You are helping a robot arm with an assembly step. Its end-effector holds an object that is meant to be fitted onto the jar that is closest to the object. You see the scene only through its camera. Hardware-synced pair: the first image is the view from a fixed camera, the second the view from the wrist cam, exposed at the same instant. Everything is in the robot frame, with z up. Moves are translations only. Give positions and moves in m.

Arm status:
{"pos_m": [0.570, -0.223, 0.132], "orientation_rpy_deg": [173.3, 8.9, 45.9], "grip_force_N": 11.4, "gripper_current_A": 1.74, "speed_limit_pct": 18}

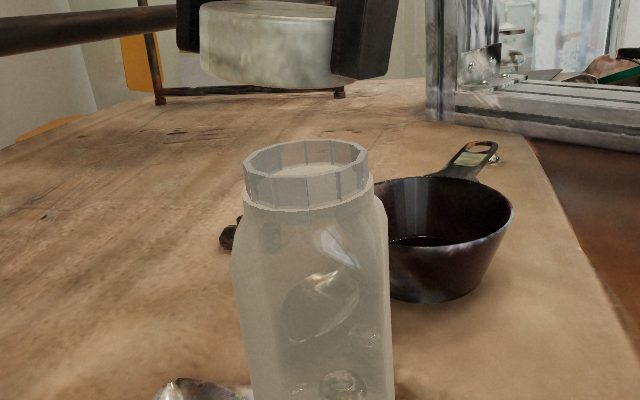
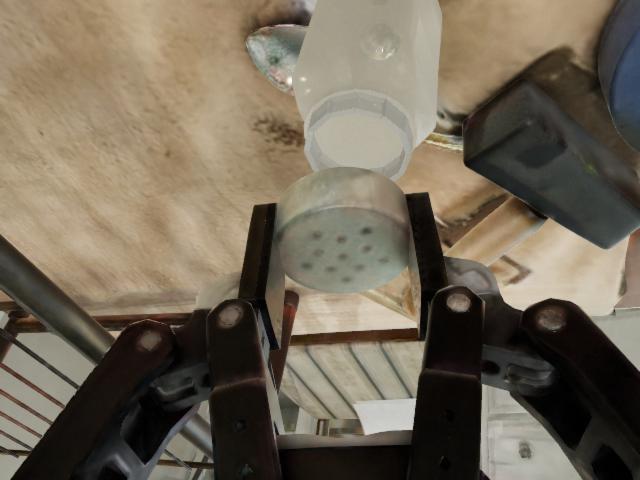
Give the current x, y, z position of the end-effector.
[0.570, -0.223, 0.132]
